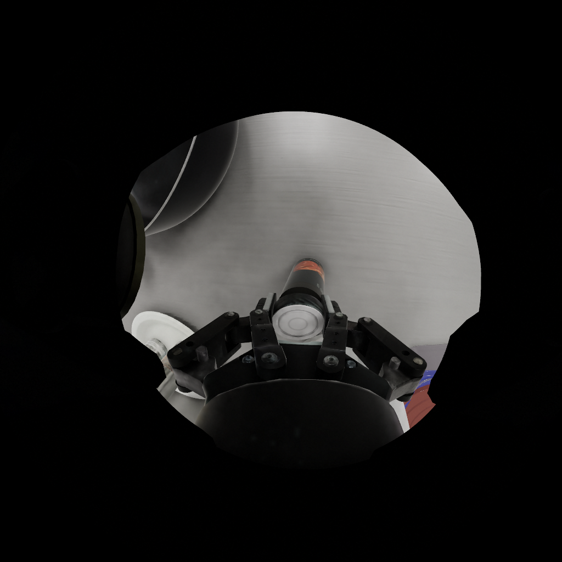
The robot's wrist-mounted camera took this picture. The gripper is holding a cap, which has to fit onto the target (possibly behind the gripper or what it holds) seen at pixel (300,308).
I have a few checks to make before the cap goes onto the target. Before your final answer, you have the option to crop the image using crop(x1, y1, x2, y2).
crop(250, 260, 350, 360)
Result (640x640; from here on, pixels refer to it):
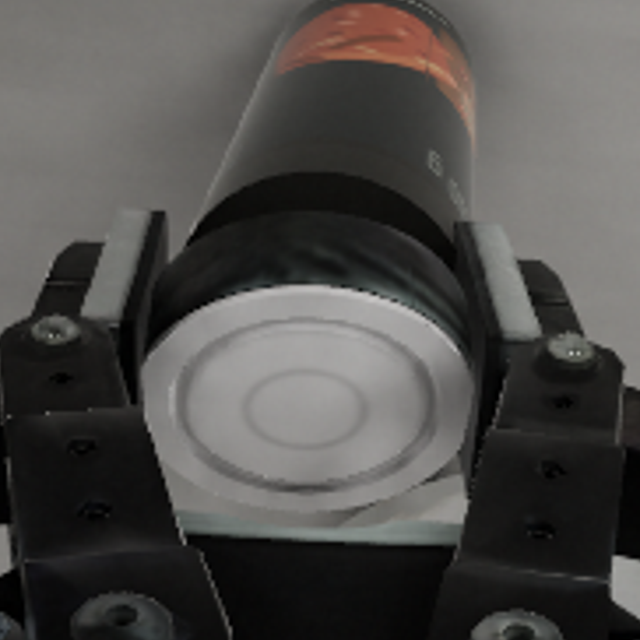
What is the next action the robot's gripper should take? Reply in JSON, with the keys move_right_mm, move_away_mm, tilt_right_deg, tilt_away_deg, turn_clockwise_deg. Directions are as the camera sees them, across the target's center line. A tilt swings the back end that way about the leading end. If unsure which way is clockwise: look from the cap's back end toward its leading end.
{"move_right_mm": 1.1, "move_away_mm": 3.4, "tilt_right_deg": -9, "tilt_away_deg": -15, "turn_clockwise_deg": 0}
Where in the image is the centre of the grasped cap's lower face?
(306, 332)
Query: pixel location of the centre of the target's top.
(321, 309)
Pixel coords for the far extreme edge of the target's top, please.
(292, 430)
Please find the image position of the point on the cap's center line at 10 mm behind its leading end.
(305, 393)
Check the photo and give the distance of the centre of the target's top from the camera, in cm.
18.1 cm
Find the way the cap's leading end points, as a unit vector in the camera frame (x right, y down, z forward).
[0.07, -0.62, 0.78]
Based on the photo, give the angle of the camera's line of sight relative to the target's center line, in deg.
30 deg
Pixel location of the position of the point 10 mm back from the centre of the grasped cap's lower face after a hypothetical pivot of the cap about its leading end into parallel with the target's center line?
(296, 375)
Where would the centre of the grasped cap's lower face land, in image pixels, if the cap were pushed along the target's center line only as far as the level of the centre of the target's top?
(318, 285)
